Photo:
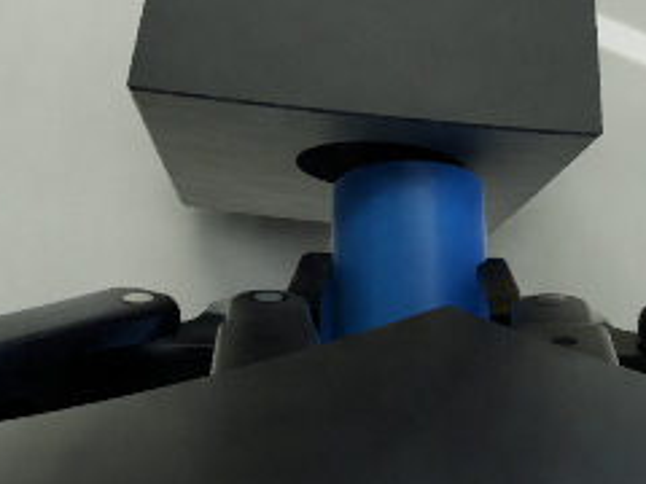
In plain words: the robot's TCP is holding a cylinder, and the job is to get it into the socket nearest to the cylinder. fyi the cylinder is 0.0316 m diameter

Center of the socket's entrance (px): (379, 168)
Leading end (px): (407, 187)
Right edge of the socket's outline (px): (465, 173)
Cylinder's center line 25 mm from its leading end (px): (408, 303)
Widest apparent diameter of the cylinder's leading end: 150 px
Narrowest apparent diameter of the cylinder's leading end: 54 px
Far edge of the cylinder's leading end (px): (405, 213)
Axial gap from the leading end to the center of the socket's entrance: 5 mm
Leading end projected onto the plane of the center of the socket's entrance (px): (409, 167)
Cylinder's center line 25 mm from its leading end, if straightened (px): (401, 305)
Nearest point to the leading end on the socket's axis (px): (378, 188)

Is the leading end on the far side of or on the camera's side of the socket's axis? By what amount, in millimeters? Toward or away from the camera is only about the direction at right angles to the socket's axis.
Camera's side, 2 mm

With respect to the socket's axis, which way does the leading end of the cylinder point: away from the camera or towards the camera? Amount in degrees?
Away, 6°

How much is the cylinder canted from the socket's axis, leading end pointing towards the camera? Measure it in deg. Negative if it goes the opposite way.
-6

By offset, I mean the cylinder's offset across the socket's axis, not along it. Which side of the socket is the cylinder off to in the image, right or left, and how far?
Right, 6 mm

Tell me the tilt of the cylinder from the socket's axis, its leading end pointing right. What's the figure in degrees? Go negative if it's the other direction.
-3
